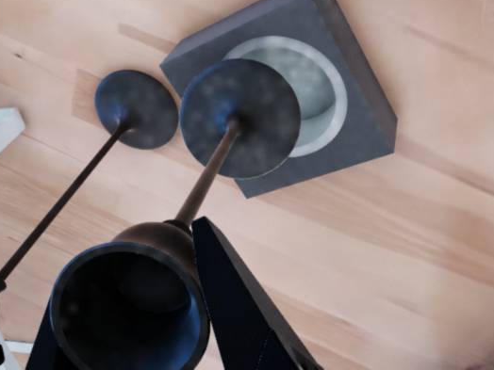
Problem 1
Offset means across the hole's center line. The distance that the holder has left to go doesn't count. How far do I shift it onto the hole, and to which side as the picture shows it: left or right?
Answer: 15 mm to the right

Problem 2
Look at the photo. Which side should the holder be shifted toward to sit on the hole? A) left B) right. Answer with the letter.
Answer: B

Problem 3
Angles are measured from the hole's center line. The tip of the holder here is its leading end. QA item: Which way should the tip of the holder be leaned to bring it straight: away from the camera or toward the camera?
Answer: The tip should be leaned 23° toward the camera.

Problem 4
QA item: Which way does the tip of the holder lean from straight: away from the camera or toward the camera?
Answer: The tip leans 23° away from the camera.
